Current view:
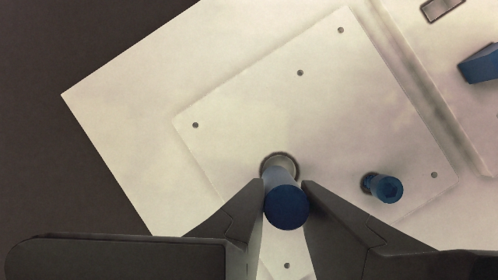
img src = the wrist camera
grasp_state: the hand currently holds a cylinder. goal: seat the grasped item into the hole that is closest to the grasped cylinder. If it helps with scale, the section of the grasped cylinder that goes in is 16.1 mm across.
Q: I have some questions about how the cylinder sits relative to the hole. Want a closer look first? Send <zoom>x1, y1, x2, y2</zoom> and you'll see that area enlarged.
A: <zoom>240, 140, 340, 240</zoom>
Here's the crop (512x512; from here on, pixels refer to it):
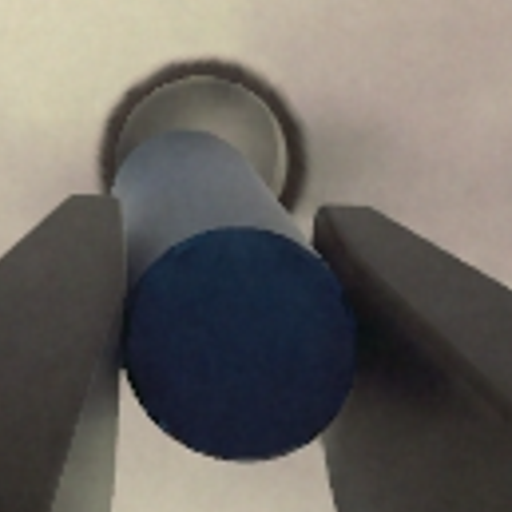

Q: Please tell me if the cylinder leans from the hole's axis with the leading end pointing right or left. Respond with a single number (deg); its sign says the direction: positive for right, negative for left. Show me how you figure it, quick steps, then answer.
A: Leading end at (186, 206)
30 mm back along its center line: (214, 277)
If it were straight, that would be at (216, 275)
The difference has a component of 1.6 px left
At about 12.59 px/mm, that's 1.6 / 12.59 = 0.1 mm
Its tail end leans asin(0.1 / 30) = 0° that way
=> 0

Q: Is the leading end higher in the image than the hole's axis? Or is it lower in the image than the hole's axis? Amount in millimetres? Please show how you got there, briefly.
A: Leading end at (186, 206), hole at (202, 162)
Gap along the axis ≈ 3.3 mm
Pushed straight in, it lands at (184, 200)
Its miss has a component of 37.5 px toward the bottom of the picture
Scale that way ≈ 9.55 px/mm
Offset = 37.5 / 9.55 = 3.9 mm
=> Lower, 3.9 mm

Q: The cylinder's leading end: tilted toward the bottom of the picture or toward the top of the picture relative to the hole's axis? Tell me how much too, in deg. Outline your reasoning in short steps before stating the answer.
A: Leading end at (186, 206)
30 mm back along its center line: (214, 277)
If it were straight, that would be at (216, 275)
The difference has a component of 1.9 px toward the bottom of the picture
At about 12.47 px/mm, that's 1.9 / 12.47 = 0.2 mm
Its tail end leans asin(0.2 / 30) = 0° that way
=> 0°
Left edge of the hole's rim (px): (114, 162)
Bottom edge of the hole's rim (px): (201, 249)
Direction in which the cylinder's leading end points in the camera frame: [0.03, -0.04, 1.00]
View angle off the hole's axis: 10°
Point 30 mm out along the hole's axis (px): (234, 218)
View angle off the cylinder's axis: 11°
